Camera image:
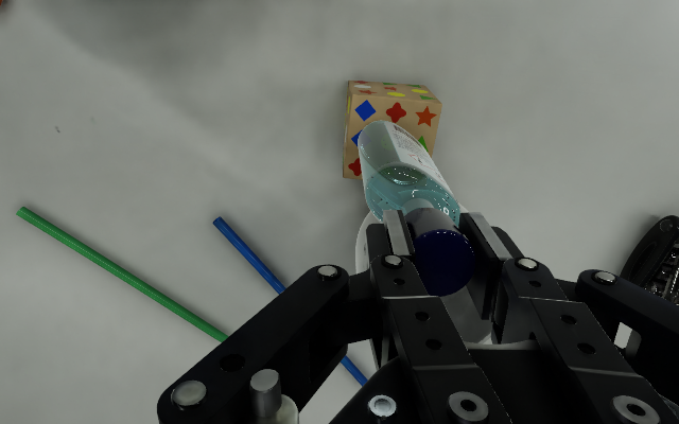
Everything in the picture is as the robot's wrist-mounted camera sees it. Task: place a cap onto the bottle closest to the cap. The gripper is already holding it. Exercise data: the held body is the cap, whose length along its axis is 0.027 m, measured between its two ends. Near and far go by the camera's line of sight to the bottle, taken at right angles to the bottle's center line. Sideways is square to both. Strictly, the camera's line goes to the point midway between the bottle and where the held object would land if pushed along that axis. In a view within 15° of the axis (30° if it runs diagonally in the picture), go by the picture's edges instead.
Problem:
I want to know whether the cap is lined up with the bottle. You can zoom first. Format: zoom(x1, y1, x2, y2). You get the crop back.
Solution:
zoom(350, 180, 500, 330)
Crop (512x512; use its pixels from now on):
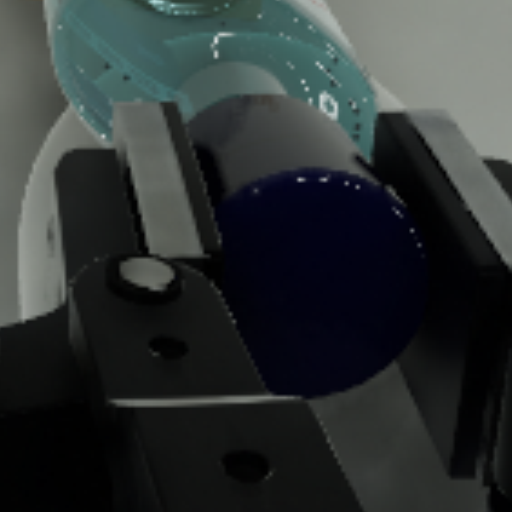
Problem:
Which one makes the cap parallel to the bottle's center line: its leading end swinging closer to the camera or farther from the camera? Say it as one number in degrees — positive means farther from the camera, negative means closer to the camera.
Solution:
-7
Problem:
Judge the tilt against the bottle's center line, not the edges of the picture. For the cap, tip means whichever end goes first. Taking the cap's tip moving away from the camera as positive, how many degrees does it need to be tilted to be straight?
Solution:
-7°
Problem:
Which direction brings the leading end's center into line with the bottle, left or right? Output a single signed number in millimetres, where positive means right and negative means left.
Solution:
0.3
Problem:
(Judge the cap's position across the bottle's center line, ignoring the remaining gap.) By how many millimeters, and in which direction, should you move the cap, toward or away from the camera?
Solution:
0.8 mm away from the camera
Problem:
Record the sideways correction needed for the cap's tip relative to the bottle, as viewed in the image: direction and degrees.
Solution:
Right, 2°
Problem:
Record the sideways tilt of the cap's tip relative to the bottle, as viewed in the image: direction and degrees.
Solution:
Left, 2°
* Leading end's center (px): (256, 193)
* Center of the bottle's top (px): (230, 118)
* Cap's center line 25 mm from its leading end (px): (304, 284)
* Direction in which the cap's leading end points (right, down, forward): [0.00, -0.30, 0.95]
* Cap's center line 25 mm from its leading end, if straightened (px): (303, 312)
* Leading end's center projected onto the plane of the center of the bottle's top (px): (225, 113)
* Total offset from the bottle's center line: 0.9 mm
